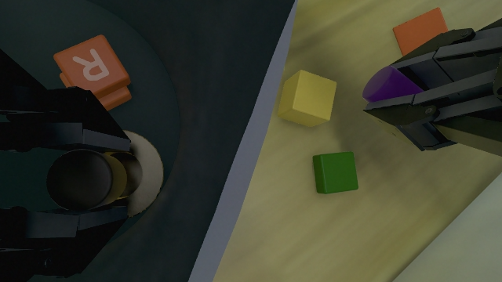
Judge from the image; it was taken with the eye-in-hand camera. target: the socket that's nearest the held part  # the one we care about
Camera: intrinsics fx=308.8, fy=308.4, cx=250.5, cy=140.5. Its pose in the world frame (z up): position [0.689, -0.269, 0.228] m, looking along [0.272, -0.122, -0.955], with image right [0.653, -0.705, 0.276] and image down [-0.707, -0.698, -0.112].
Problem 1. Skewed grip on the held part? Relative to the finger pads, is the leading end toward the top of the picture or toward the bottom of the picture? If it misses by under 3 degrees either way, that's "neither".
neither
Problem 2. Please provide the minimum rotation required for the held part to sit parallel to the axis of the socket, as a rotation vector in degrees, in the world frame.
[4, 3, 0]
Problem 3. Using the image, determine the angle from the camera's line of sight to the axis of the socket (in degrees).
7
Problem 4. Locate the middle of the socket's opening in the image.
[116, 174]
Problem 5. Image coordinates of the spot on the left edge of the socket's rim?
[89, 174]
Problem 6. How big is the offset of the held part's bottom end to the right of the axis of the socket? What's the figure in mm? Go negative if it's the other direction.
-6.8
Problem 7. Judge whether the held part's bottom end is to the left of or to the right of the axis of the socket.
Left
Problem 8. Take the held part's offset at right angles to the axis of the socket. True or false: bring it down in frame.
False
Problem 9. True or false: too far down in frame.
True
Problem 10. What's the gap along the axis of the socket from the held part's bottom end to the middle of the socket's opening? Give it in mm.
Unclear from nearly end-on: probably 2 to 23 mm. A look from the side would settle it.
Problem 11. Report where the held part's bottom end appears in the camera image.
[100, 179]
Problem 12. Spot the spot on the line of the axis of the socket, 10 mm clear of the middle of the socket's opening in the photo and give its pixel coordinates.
[113, 174]
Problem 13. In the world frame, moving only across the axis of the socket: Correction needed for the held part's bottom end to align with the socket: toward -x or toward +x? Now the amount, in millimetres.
6.8 mm +x
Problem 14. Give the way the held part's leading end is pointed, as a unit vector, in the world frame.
[0.06, -0.07, -1.00]
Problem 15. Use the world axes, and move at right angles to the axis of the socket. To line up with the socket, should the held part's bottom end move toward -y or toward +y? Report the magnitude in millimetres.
3.0 mm -y
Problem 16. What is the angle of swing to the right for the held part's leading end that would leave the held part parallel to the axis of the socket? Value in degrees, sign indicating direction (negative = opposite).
-5
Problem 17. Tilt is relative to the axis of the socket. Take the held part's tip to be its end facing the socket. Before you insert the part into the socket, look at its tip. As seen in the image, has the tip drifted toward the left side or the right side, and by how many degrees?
The right side, 5 degrees
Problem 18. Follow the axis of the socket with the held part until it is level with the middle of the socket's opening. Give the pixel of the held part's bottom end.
[103, 179]
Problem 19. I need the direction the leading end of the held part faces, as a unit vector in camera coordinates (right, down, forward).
[-0.19, 0.12, 0.97]
